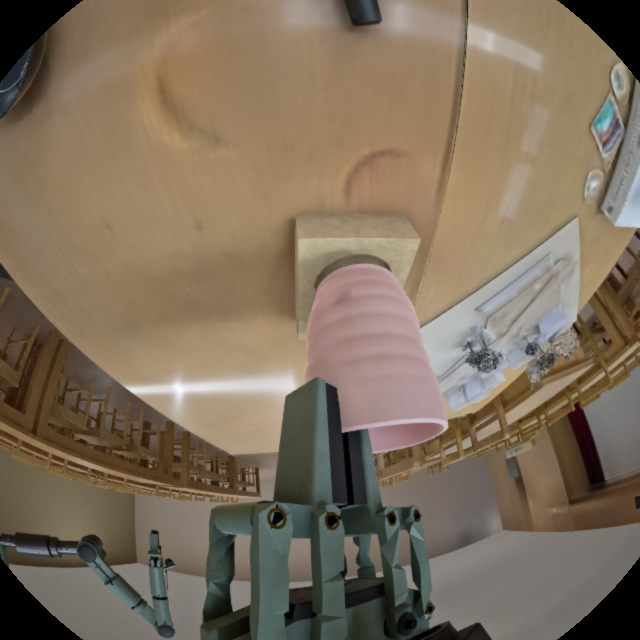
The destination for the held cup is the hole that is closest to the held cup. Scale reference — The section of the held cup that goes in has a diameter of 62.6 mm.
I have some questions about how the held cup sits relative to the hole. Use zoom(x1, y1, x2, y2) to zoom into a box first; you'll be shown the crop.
zoom(210, 150, 520, 460)
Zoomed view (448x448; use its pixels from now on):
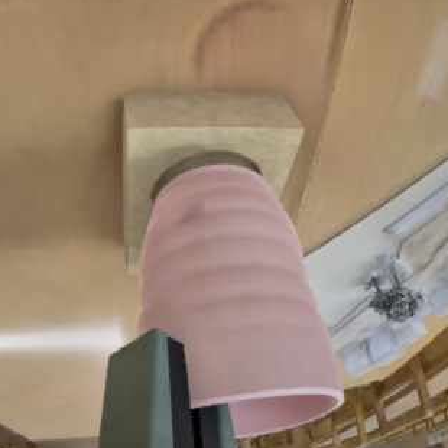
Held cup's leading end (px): x=213, y=208
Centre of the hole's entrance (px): x=208, y=196
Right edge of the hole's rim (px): x=263, y=180
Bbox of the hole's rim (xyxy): [150, 150, 264, 233]
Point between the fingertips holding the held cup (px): x=164, y=366
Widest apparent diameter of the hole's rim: 116 px
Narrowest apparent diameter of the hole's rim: 80 px
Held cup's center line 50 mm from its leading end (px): x=229, y=298
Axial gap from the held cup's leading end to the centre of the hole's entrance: 21.1 mm
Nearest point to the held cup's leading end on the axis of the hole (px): x=216, y=225
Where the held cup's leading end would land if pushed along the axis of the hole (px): x=204, y=178

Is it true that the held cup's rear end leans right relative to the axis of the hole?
No

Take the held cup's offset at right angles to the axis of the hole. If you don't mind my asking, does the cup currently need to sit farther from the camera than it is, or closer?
farther

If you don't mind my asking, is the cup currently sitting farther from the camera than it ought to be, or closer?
closer
